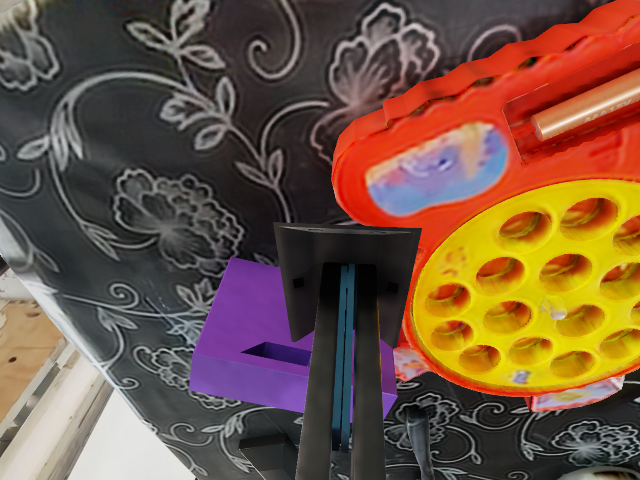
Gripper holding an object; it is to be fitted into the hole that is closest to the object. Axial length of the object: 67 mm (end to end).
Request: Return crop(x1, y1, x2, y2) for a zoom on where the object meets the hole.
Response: crop(170, 150, 500, 480)
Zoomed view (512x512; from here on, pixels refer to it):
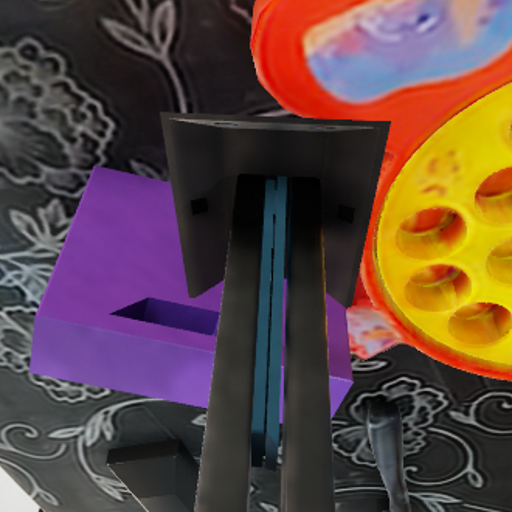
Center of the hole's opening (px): (183, 316)
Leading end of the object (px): (270, 288)
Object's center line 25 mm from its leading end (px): (271, 232)
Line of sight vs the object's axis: 29.9 deg
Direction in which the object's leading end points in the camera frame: [0.03, 0.68, 0.73]
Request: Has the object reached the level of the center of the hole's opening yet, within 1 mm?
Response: No
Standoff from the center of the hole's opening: 27.8 mm
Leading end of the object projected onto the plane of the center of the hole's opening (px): (243, 353)
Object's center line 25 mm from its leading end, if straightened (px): (298, 218)
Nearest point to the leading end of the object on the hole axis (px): (203, 250)
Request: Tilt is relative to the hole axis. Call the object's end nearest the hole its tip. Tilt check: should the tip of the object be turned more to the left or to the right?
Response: left
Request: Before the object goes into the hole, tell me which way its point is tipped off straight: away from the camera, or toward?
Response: Away
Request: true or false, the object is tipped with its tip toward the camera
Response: false
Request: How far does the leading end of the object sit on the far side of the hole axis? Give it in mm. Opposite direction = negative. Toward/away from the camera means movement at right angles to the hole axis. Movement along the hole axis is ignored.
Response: -4.4
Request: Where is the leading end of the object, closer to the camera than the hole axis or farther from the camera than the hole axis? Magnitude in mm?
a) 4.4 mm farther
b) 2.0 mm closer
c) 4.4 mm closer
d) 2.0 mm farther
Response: c
